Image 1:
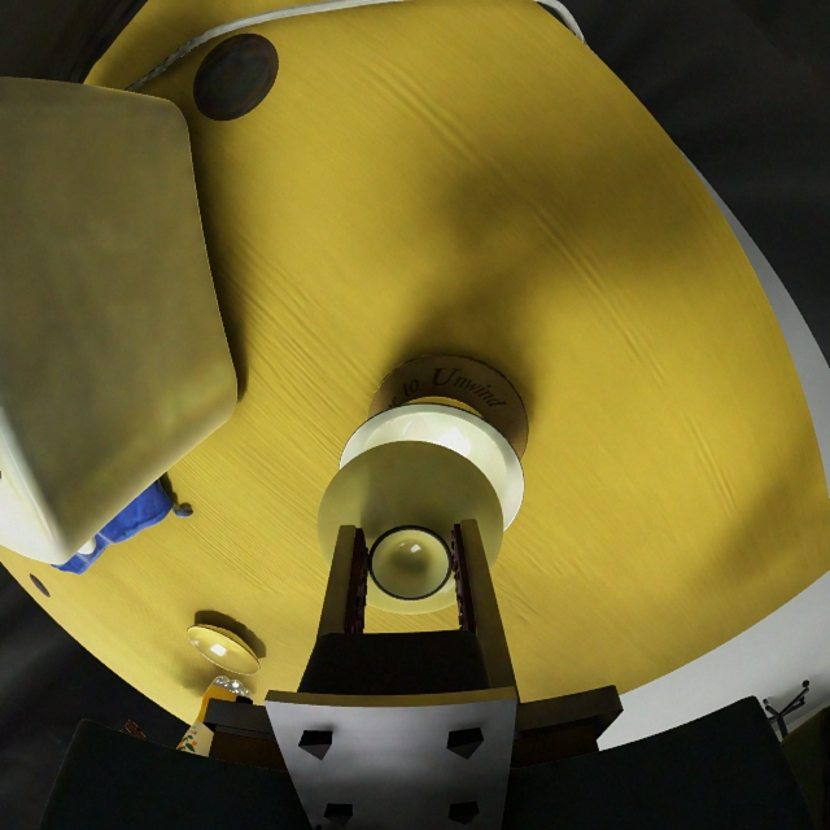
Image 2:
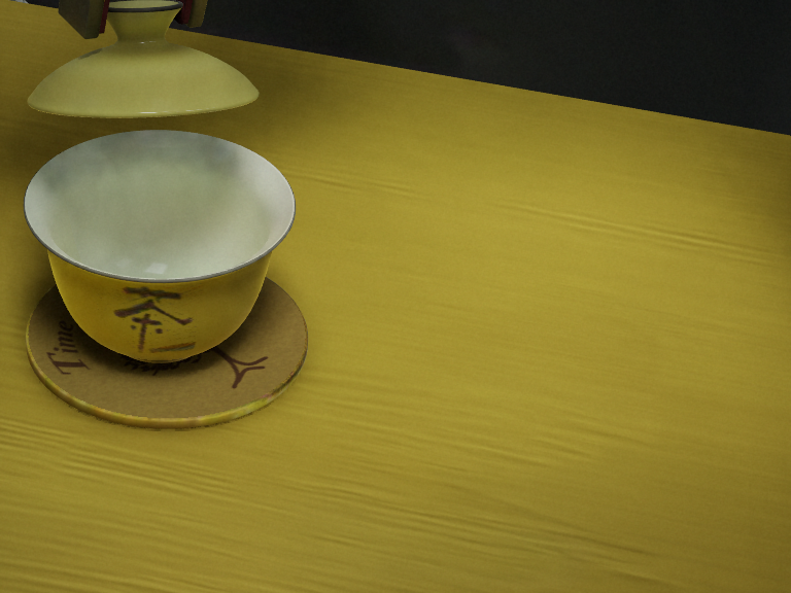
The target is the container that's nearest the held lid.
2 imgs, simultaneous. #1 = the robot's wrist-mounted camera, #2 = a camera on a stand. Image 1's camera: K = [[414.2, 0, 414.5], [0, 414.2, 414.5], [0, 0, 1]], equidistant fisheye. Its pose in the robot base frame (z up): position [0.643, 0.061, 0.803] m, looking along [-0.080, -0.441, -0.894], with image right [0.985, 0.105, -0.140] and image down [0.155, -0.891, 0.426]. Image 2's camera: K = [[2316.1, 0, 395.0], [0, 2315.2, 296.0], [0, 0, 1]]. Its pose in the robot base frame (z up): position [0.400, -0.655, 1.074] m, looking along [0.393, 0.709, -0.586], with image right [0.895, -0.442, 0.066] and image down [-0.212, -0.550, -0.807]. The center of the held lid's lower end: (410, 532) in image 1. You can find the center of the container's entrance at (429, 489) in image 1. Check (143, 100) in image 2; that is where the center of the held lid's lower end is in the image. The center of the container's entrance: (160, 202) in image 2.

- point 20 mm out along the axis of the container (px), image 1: (424, 516)
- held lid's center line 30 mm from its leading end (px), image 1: (410, 563)
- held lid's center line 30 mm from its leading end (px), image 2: (139, 7)
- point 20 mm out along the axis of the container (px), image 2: (160, 151)
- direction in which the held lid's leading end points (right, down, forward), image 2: [0.02, 0.97, 0.23]
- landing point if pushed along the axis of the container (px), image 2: (143, 196)
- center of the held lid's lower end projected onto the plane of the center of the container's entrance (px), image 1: (422, 480)
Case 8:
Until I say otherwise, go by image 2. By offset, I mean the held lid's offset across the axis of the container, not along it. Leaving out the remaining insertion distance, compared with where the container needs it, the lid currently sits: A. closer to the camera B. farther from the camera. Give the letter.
B
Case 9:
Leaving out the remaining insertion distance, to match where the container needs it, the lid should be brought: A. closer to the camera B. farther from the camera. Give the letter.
A
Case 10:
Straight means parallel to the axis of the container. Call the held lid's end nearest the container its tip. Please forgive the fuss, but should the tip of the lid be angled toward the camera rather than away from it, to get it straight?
No
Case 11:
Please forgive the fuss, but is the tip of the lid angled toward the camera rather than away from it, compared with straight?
Yes
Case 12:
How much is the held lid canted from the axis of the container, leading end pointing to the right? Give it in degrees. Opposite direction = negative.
3
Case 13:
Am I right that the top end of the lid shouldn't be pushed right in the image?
No
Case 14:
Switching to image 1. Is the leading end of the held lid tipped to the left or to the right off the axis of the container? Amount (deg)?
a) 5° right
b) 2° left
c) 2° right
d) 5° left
d
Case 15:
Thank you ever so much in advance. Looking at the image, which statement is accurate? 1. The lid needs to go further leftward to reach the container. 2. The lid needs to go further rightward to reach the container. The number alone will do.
2
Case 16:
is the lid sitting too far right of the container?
no
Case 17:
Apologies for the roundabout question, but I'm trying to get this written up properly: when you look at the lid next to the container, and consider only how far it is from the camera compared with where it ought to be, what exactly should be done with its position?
Move it farther from the camera
